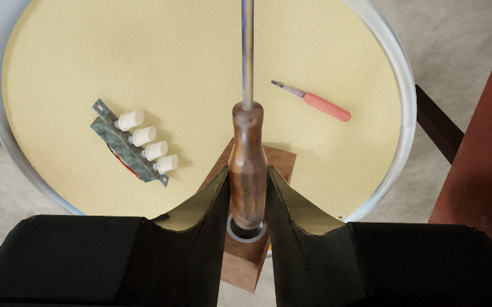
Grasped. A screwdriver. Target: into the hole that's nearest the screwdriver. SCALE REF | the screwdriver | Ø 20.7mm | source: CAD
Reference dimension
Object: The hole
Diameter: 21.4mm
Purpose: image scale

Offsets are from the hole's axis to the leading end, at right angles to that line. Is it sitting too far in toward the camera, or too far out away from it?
Too far out away from it
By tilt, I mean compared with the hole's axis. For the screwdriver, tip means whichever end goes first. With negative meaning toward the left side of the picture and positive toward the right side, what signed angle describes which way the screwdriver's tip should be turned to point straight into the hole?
-3°
